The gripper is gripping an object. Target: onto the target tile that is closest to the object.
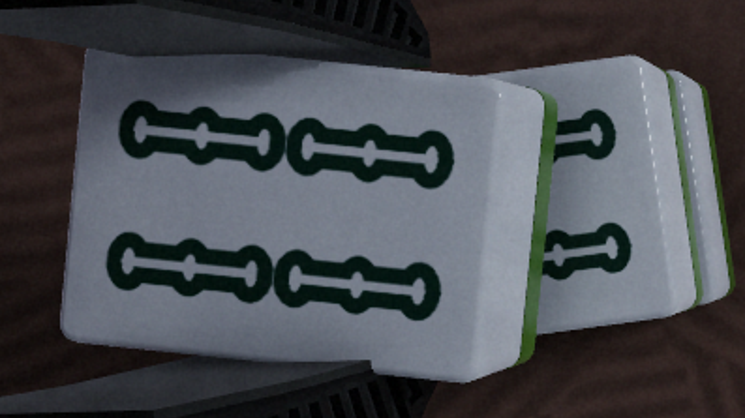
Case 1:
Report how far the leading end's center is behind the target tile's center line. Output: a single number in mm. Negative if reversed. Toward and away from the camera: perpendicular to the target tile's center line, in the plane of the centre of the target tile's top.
14.3

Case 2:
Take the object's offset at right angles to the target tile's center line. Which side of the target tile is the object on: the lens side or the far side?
the far side

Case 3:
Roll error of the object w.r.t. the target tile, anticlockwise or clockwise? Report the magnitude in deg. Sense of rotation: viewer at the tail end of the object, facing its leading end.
clockwise, 13.5°

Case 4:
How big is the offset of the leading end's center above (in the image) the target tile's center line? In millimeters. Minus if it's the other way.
-0.5
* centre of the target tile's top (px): (477, 208)
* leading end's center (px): (361, 209)
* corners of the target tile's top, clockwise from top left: (274, 100), (644, 51), (680, 316), (310, 366)
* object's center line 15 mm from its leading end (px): (314, 210)
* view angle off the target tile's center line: 15.9°
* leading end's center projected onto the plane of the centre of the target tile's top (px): (370, 209)
